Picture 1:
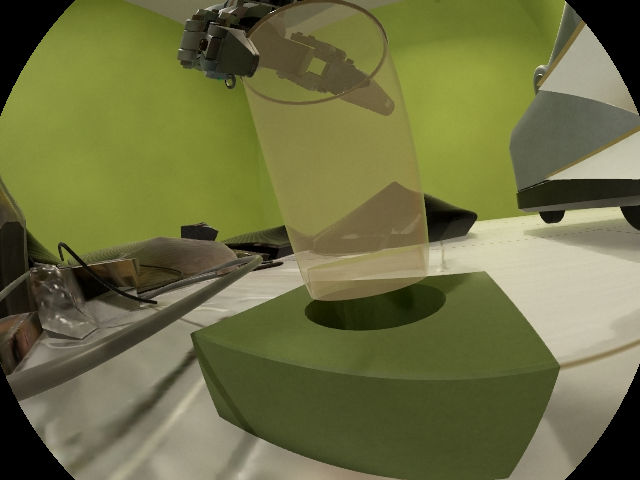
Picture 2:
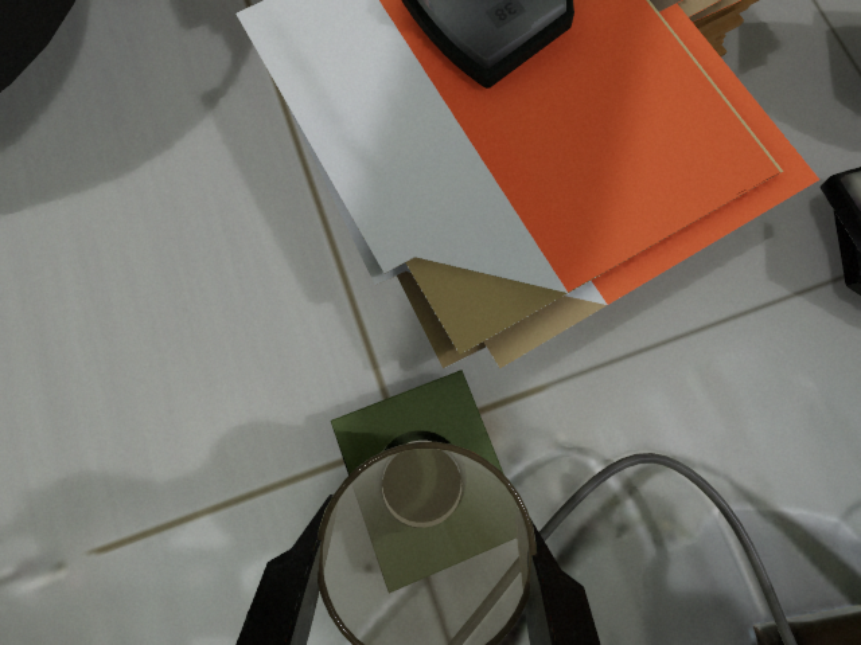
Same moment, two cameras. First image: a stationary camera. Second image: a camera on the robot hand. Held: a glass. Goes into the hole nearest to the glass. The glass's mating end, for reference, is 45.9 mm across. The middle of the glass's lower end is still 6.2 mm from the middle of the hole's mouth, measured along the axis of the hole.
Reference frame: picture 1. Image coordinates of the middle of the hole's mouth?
(374, 300)
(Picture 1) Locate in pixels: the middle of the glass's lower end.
(369, 283)
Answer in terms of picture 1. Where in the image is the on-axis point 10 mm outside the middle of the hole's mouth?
(372, 271)
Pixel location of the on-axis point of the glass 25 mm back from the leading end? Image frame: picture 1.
(354, 209)
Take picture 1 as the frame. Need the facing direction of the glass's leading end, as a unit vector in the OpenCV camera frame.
[0.20, 0.98, -0.06]
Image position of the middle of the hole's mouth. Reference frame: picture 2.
(420, 478)
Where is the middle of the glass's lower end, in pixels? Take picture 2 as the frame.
(421, 481)
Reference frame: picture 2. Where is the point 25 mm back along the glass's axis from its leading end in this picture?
(422, 494)
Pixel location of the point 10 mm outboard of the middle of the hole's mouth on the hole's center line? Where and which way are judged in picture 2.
(420, 480)
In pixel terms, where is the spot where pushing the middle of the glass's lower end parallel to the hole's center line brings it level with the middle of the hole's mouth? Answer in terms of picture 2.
(421, 480)
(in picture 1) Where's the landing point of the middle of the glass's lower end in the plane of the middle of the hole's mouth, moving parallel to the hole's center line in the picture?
(370, 301)
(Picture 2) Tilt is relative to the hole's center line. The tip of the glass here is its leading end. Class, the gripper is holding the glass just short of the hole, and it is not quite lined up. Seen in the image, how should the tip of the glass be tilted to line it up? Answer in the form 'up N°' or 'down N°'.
down 6°
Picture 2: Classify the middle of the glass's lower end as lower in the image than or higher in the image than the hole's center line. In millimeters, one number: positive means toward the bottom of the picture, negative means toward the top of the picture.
1.0
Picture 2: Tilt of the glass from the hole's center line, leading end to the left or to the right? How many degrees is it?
0°
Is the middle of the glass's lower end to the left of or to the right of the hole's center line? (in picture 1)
left
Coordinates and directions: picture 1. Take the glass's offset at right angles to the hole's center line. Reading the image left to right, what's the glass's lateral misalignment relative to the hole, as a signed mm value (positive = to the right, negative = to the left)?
-1.3 mm
